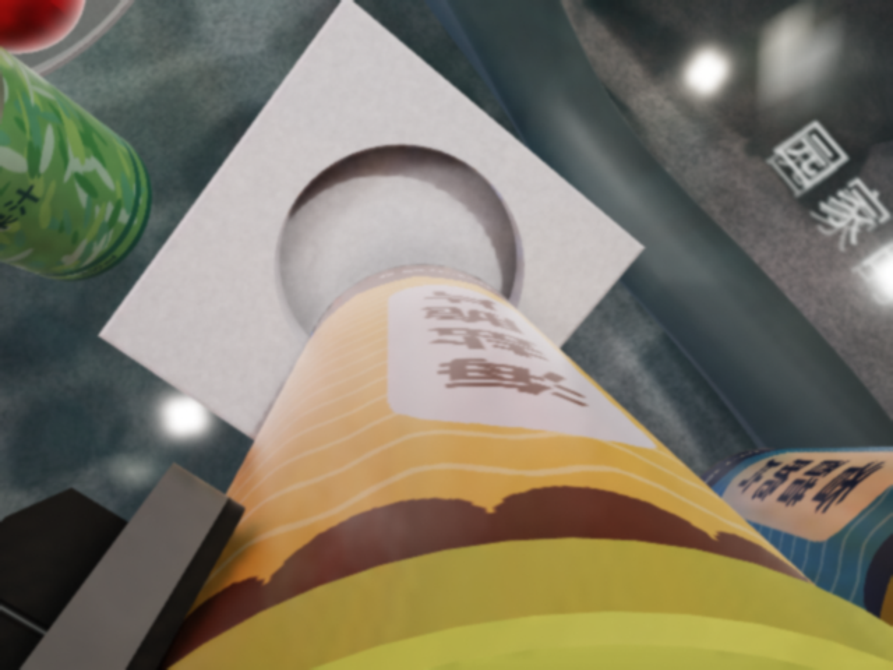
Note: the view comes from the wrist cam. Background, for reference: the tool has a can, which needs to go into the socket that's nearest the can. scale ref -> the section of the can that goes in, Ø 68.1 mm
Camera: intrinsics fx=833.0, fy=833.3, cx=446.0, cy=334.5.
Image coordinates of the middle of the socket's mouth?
[400, 272]

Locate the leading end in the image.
[420, 381]

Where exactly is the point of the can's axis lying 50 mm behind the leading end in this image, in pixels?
[429, 431]

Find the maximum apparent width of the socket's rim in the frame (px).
251 px

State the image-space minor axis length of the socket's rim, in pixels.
245 px

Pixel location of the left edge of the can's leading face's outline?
[301, 384]

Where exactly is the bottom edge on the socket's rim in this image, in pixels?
[402, 391]

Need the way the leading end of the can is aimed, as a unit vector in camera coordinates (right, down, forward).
[-0.07, -0.17, 0.98]

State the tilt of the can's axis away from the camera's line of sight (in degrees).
13°

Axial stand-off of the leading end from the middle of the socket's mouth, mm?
Hard to tell from nearly end-on: about 0 to 14 mm. A side view would settle it.

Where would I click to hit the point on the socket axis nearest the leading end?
[401, 276]

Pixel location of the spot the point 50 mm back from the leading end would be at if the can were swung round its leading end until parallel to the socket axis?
[432, 452]

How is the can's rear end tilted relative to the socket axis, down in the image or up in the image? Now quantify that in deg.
Up, 6°

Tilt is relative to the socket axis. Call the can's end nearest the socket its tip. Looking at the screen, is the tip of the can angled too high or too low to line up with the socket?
Too low

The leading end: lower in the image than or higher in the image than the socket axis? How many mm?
Lower, 30.9 mm

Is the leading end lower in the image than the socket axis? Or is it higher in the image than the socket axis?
Lower

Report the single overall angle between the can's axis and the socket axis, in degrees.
6°
